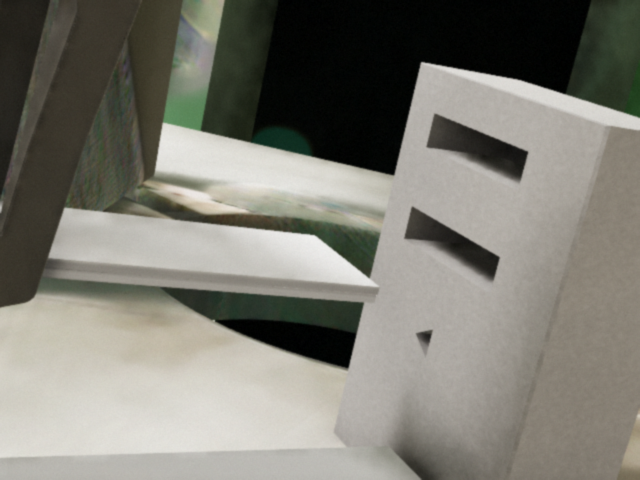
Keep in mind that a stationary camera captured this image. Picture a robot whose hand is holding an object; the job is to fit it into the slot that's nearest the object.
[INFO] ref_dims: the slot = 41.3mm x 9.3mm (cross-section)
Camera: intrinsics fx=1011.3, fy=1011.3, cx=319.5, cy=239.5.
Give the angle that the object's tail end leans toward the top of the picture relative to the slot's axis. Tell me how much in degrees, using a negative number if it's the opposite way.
1
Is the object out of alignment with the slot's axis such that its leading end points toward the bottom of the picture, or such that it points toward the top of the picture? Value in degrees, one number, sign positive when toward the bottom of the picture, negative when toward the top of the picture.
1
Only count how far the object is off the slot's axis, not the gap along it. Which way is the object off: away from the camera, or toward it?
away
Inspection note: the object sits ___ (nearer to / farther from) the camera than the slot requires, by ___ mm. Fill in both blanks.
Farther from, 2.2 mm
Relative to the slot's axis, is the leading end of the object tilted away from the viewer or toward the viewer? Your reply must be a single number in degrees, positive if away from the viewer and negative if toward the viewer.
0
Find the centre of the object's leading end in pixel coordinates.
[343, 267]
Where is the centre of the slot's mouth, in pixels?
[448, 247]
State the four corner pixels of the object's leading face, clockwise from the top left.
[314, 235], [379, 287], [375, 303], [311, 250]
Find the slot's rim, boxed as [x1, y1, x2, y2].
[403, 206, 500, 294]
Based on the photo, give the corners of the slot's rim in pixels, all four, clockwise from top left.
[411, 206], [500, 257], [490, 294], [403, 238]
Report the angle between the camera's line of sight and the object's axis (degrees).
61°
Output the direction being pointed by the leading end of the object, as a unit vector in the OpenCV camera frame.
[0.88, 0.10, 0.47]
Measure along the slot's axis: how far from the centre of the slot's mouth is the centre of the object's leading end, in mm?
28.9 mm
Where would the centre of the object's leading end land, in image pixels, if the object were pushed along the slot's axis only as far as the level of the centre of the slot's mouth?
[441, 273]
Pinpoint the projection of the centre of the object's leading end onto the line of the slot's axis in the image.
[349, 239]
